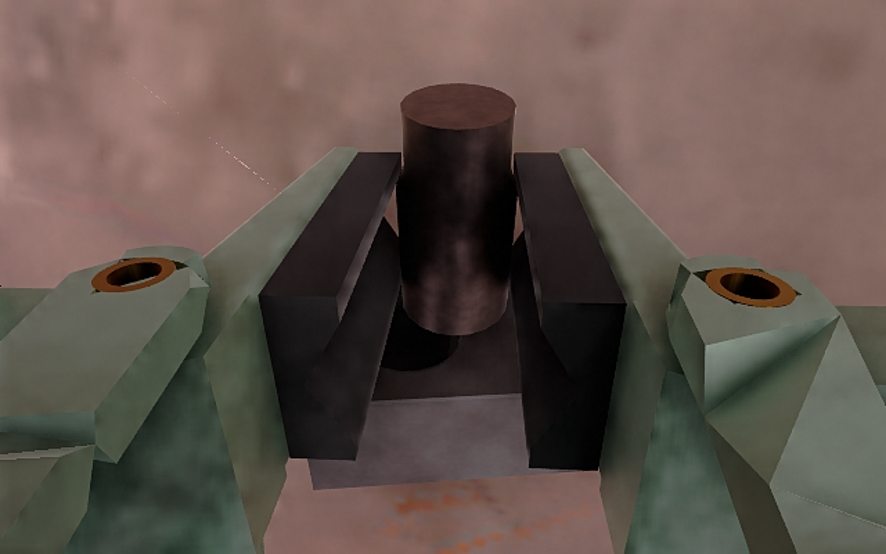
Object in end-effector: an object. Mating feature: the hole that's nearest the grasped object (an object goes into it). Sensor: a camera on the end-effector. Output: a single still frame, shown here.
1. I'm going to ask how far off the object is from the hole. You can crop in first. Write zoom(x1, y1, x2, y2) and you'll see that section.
zoom(190, 10, 620, 440)
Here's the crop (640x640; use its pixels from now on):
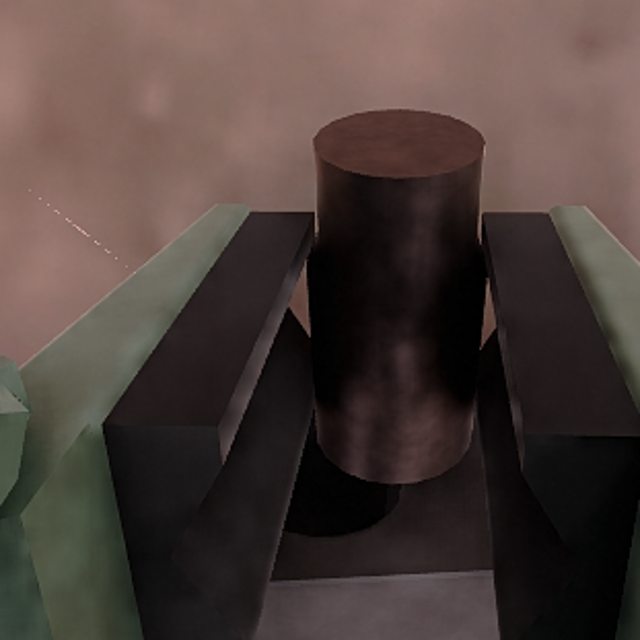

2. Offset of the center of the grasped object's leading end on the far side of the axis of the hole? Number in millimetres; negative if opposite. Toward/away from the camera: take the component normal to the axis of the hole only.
0

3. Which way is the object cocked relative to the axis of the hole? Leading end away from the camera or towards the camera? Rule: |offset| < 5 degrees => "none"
none

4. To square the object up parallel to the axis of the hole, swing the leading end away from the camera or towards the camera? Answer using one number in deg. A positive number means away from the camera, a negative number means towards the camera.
3.1

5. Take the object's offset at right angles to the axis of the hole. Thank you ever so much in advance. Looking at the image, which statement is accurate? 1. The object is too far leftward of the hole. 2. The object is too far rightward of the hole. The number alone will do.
2

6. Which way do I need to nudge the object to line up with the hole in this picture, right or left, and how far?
Left, 9 mm

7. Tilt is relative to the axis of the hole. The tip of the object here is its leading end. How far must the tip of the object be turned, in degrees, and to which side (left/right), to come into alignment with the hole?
4.0 degrees, left

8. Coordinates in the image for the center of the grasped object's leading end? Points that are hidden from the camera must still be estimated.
(393, 428)

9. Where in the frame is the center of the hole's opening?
(322, 468)

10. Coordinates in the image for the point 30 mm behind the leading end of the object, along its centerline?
(397, 214)

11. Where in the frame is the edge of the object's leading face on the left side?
(316, 426)

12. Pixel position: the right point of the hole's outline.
(408, 474)

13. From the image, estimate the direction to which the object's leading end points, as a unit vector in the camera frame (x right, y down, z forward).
[0.00, 0.77, 0.64]

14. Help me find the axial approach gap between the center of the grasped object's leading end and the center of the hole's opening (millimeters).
9 mm

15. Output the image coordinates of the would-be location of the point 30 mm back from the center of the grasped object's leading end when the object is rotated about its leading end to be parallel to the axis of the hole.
(417, 223)

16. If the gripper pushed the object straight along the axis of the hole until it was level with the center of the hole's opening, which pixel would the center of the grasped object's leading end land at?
(388, 475)
